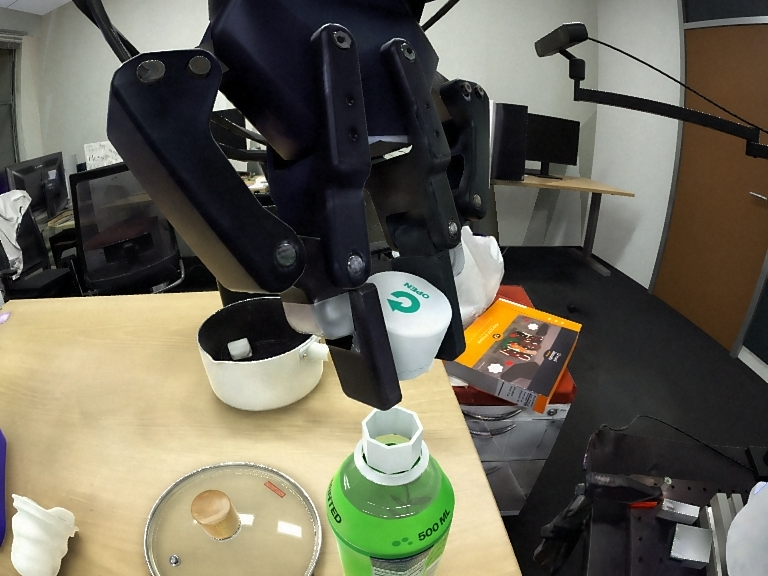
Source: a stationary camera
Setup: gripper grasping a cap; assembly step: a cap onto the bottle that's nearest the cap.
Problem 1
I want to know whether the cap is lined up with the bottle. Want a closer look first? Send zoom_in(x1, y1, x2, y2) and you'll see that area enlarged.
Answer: zoom_in(250, 260, 480, 490)
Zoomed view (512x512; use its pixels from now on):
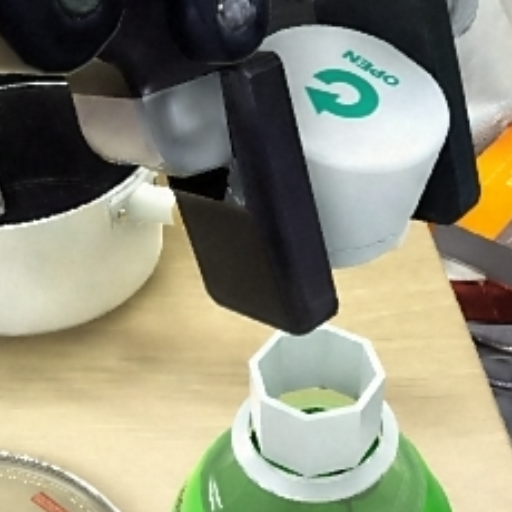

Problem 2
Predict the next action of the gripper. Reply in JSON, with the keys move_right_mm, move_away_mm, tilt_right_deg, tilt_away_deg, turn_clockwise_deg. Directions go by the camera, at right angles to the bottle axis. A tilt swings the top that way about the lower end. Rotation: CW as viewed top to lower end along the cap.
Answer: {"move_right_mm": 0.9, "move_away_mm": -0.1, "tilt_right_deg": -12, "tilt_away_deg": 12, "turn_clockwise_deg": 0}
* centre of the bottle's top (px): (316, 369)
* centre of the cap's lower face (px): (314, 191)
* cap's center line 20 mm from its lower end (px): (347, 92)
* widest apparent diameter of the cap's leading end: 195 px
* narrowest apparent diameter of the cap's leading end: 140 px
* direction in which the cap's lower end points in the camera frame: [-0.21, 0.77, 0.60]
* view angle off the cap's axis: 45 deg
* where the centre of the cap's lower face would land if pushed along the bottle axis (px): (311, 368)
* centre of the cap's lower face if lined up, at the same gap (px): (320, 191)
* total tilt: 18 deg
